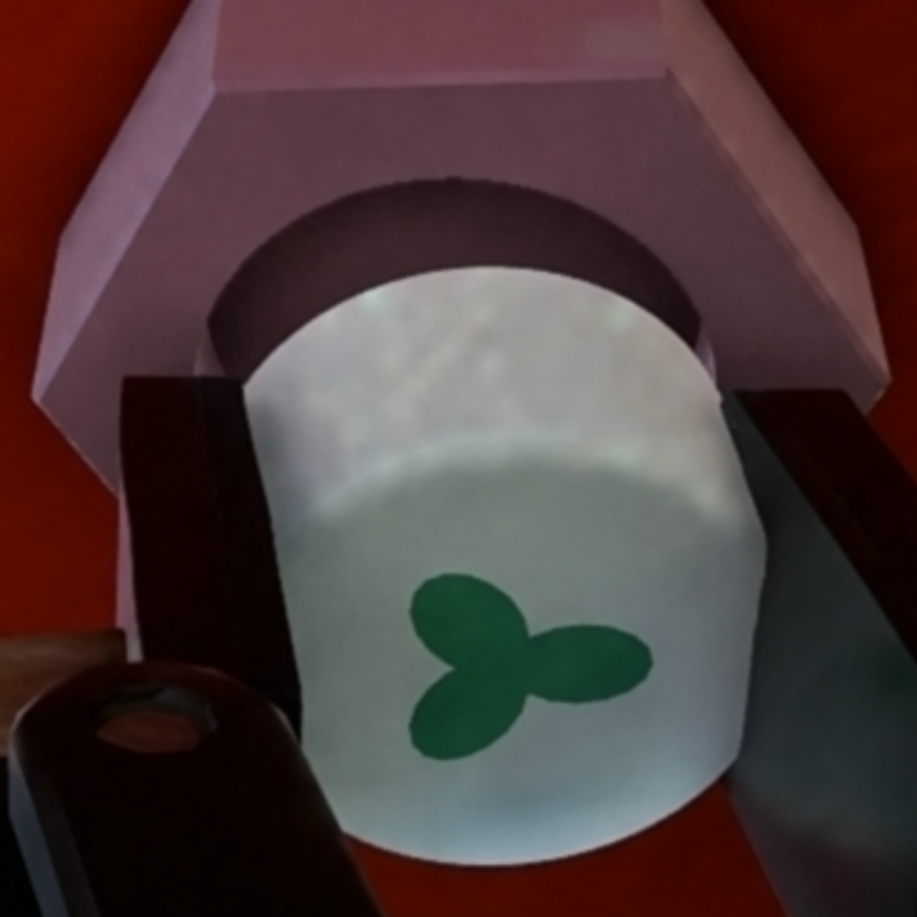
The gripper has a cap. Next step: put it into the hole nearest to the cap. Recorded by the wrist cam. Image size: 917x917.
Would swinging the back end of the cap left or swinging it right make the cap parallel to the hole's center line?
Left
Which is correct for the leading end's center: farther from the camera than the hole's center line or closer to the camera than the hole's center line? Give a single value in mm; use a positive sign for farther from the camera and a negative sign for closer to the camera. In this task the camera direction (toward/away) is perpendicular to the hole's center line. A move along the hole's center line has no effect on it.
-3
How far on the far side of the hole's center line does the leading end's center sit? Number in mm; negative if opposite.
-3
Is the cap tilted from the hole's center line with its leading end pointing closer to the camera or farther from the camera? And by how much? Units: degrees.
Farther, 1°
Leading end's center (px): (468,477)
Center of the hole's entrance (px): (452,394)
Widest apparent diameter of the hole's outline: 522 px
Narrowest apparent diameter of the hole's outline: 414 px
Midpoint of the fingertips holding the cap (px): (481,550)
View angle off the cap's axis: 38°
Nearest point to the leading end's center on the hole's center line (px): (454,519)
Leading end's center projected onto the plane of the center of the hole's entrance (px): (465,354)
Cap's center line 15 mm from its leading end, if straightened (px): (472,654)
